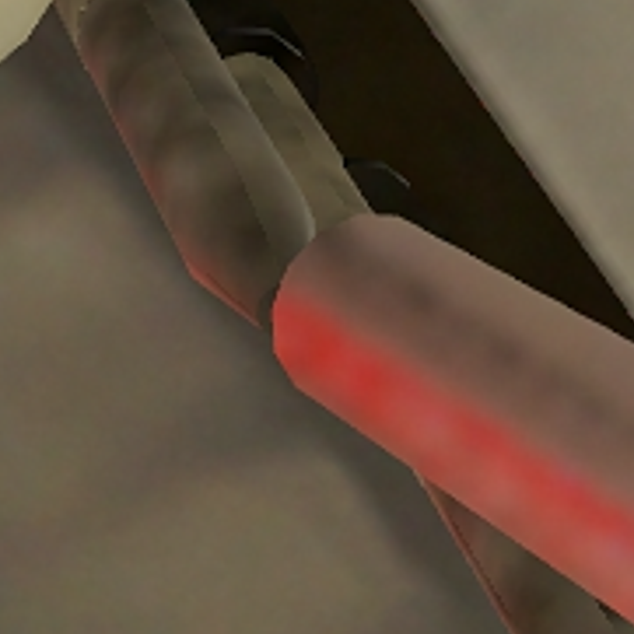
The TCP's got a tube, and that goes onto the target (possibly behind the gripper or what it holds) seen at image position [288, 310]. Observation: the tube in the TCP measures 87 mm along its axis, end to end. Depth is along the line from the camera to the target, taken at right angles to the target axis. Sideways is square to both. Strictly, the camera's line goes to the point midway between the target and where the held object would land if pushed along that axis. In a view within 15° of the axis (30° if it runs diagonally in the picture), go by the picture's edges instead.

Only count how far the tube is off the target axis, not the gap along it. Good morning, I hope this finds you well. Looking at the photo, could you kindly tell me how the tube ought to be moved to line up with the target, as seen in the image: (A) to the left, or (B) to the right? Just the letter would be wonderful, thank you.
A

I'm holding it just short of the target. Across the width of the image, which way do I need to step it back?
To the left.

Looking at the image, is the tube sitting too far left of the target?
No

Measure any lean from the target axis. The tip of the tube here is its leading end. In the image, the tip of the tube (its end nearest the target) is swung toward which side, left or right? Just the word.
left

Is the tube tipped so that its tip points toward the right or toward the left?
Its tip points toward the left.

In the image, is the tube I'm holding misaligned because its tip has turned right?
No
